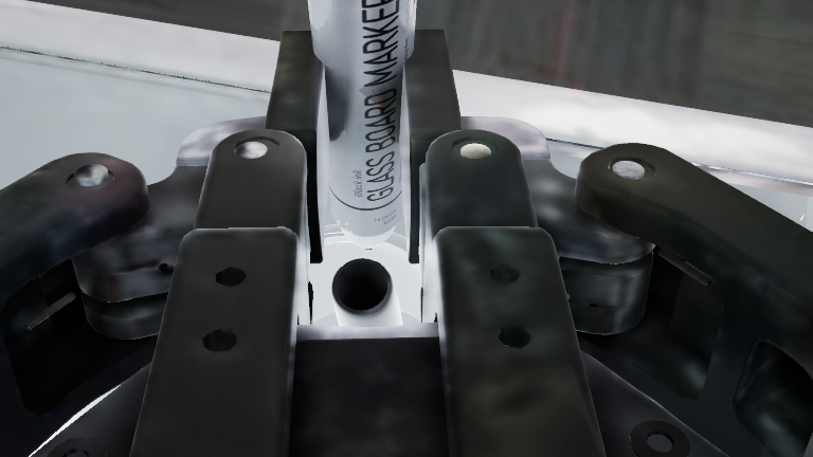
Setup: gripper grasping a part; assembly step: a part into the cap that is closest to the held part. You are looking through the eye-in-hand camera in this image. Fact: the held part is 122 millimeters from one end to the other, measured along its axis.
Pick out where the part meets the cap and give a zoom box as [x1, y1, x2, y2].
[310, 200, 460, 350]
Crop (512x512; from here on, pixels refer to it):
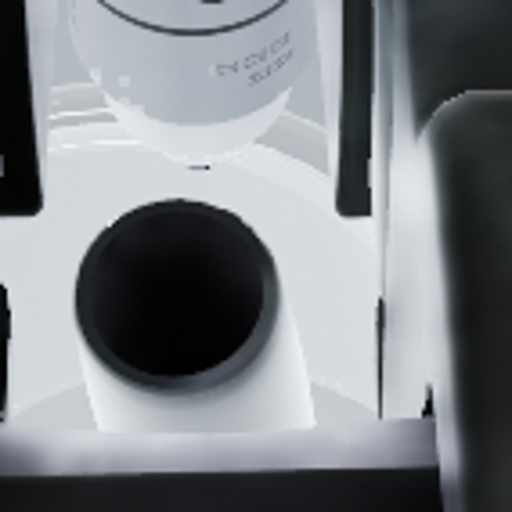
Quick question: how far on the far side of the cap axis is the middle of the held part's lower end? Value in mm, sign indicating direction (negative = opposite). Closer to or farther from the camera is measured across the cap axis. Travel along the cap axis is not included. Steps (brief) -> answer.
Bottom at (199, 160), cap at (175, 293)
Gap along the axis ≈ 27.6 mm
Pushed straight in, it lands at (228, 296)
Its miss has a component of 15.3 px nearer to the camera
Scale that way ≈ 12.33 px/mm
Offset = 15.3 / 12.33 = 1.2 mm
Answer: -1.2
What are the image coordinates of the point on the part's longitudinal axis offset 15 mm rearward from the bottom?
(196, 70)
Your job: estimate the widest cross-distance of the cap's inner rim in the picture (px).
176
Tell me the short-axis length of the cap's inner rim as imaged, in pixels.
164
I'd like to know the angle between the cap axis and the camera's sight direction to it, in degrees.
20
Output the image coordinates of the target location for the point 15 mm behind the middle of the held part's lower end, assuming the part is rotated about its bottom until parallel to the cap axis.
(180, 71)
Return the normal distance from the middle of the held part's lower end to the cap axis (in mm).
4.0
